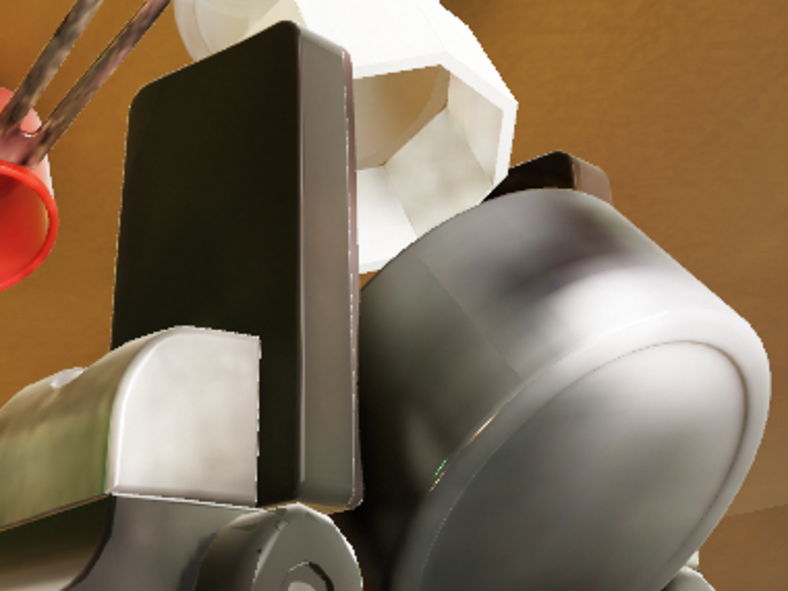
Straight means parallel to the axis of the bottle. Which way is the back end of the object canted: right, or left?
It's canted right.
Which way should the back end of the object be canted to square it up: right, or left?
It should be canted left.
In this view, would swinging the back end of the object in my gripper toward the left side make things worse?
No
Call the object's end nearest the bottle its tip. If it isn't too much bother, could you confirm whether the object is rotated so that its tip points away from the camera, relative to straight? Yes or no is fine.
Yes
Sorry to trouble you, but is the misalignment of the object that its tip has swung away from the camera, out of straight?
Yes
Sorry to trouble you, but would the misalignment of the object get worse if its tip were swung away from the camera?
Yes
